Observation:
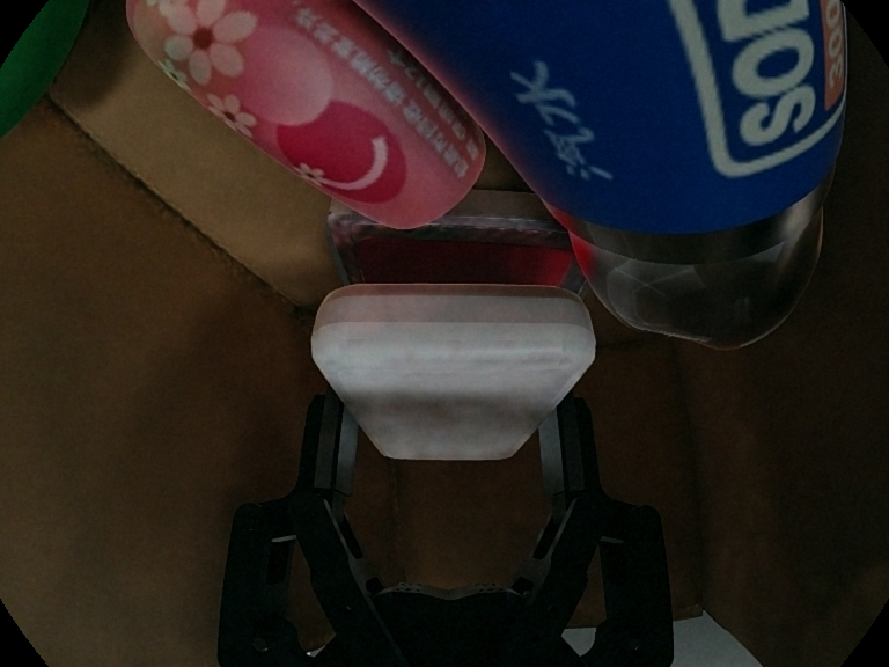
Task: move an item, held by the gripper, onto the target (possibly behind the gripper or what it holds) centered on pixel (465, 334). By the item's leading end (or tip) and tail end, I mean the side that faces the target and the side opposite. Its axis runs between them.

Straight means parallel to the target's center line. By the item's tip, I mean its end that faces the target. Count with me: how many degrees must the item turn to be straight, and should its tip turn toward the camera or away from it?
5 degrees, toward the camera.
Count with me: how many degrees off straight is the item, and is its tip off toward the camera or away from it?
5 degrees, away from the camera.
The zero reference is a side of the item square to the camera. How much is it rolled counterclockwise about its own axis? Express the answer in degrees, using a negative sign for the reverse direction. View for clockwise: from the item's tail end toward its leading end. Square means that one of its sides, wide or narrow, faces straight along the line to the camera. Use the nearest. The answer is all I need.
-1
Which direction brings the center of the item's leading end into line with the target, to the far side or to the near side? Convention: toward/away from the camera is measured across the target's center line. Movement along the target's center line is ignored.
Far side
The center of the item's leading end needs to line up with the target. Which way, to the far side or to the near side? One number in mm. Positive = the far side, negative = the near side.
12
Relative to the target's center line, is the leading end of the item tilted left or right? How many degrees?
0°
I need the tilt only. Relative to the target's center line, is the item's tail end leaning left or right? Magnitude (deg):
0°
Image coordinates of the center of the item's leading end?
[449, 374]
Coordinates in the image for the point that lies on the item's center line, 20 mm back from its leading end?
[449, 429]
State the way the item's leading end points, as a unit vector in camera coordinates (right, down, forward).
[0.01, -0.85, 0.52]
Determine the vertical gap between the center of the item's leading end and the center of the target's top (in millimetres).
22 mm
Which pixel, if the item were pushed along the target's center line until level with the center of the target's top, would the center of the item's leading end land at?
[449, 320]
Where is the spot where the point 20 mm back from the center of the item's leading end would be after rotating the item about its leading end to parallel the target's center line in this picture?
[449, 430]
